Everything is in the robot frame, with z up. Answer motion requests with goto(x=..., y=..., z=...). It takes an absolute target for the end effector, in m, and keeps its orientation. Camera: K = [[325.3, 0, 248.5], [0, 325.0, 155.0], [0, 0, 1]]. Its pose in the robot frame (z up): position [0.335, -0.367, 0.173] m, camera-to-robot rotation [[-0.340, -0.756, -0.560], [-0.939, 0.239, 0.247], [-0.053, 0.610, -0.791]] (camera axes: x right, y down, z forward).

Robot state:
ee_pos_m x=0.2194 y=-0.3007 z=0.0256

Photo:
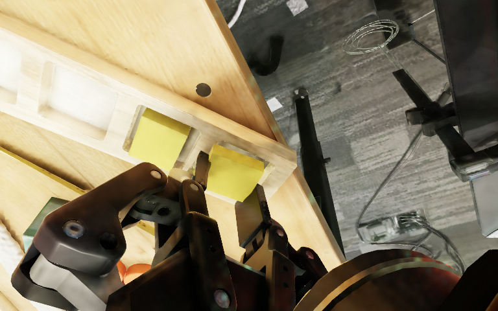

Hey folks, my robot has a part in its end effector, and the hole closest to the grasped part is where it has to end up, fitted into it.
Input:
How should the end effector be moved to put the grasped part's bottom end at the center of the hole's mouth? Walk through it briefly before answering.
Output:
Now at x=0.2194 y=-0.3007 z=0.0256
Move by x=-0.0111 y=0.0022 z=-0.0096
x: 0.2194 - 0.0111 = 0.2083
y: -0.3007 + 0.0022 = -0.2985
z: 0.0256 - 0.0096 = 0.0160
So: goto(x=0.2083, y=-0.2985, z=0.0160)
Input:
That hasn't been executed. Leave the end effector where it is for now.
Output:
goto(x=0.2194, y=-0.3007, z=0.0256)
